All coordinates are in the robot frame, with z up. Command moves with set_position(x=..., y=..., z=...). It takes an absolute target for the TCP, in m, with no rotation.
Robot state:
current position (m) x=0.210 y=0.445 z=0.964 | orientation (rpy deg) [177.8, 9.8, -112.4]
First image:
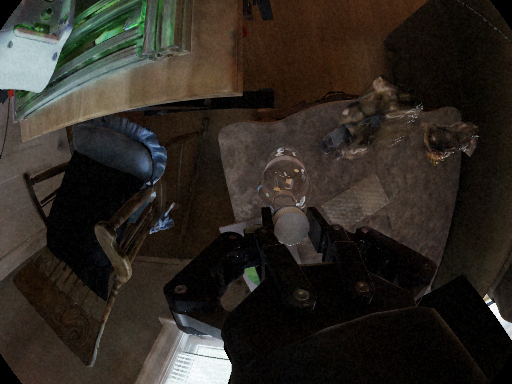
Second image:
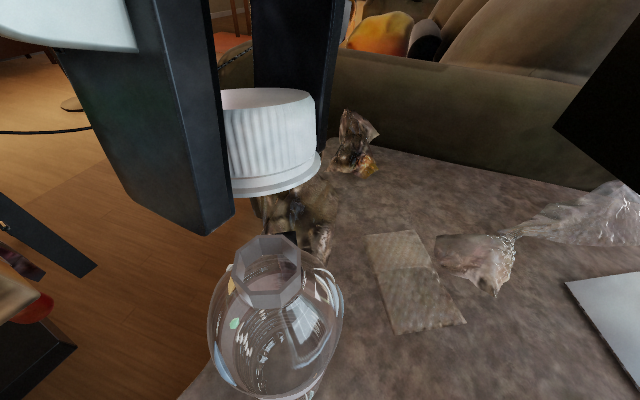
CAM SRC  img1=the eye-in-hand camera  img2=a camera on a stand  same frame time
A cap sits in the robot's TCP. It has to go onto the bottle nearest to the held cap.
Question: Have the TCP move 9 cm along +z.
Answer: set_position(x=0.210, y=0.445, z=1.054)
